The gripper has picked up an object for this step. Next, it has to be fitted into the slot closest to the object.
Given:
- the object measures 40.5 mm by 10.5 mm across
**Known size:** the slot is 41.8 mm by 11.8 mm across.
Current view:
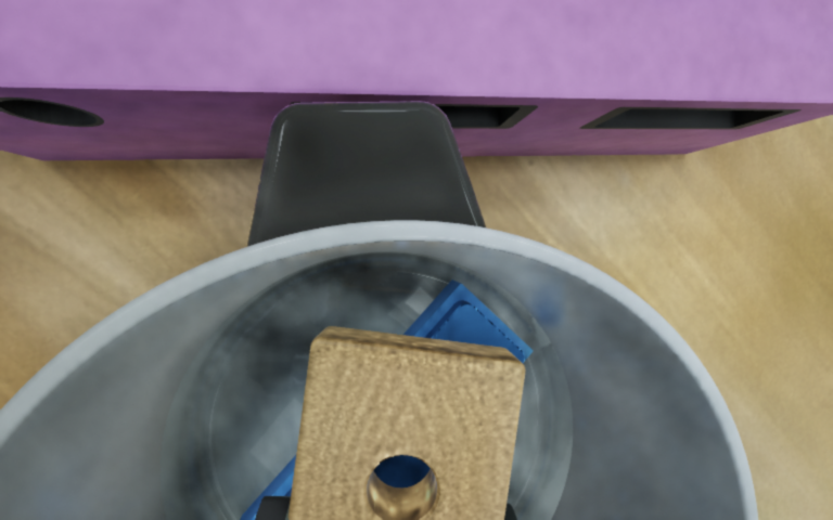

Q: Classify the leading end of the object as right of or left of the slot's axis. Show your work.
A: Leading end at (419, 342), slot at (416, 117)
Gap along the axis ≈ 46.5 mm
Pushed straight in, it lands at (407, 103)
Its miss has a component of 7.9 px left
Scale that way ≈ 4.96 px/mm
Offset = 7.9 / 4.96 = 1.6 mm
Answer: left

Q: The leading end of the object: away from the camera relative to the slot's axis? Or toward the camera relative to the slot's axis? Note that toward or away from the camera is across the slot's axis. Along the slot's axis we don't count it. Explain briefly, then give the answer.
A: Leading end at (419, 342), slot at (416, 117)
Gap along the axis ≈ 46.5 mm
Pushed straight in, it lands at (407, 103)
Its miss has a component of 14.0 px toward the camera
Scale that way ≈ 1.93 px/mm
Offset = 14.0 / 1.93 = 7.3 mm
Answer: toward

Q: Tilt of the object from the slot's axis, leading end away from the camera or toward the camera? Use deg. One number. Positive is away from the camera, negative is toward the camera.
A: 3

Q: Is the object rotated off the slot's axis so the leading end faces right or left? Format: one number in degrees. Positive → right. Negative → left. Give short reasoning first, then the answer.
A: Leading end at (419, 342)
30 mm back along its center line: (399, 489)
If it were straight, that would be at (426, 485)
The difference has a component of 27.1 px left
At about 4.91 px/mm, that's 27.1 / 4.91 = 5.5 mm
Its back end leans asin(5.5 / 30) = 11° that way, so its leading end points right
Answer: 11

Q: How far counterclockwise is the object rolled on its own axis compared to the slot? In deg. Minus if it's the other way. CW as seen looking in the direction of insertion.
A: 7

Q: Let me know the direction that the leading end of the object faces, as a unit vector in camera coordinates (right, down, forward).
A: [0.14, -0.99, -0.02]

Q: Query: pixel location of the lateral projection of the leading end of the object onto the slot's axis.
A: (426, 331)
